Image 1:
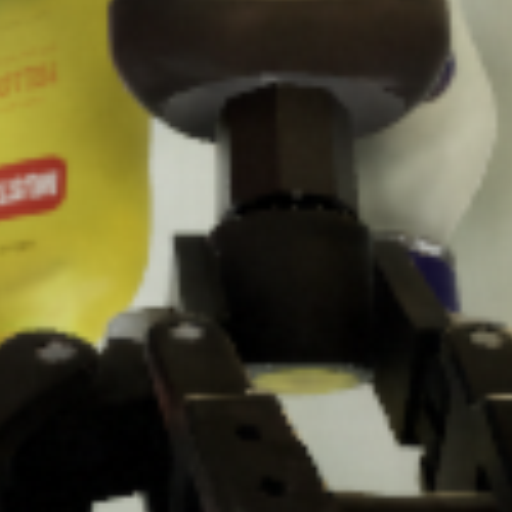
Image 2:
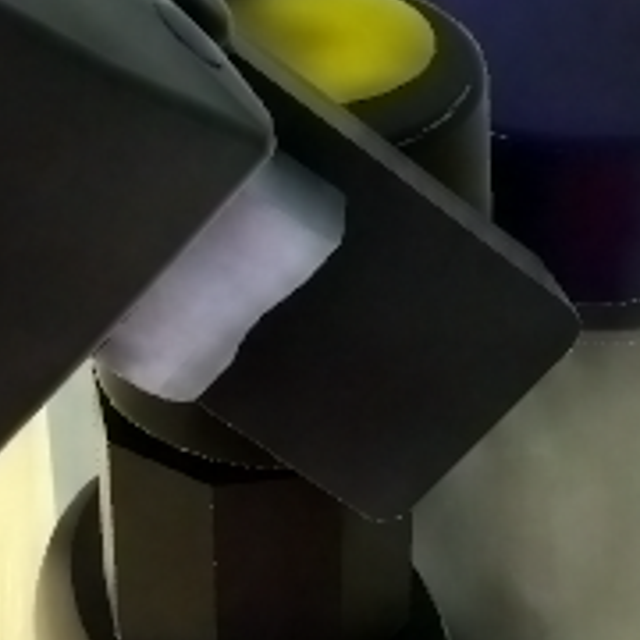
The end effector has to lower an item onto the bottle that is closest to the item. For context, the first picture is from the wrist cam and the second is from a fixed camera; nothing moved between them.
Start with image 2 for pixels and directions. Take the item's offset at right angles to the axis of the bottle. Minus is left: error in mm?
3.4 mm
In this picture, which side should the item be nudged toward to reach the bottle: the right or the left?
It should be nudged toward the left.
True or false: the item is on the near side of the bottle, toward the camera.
False
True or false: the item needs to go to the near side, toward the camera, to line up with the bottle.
True
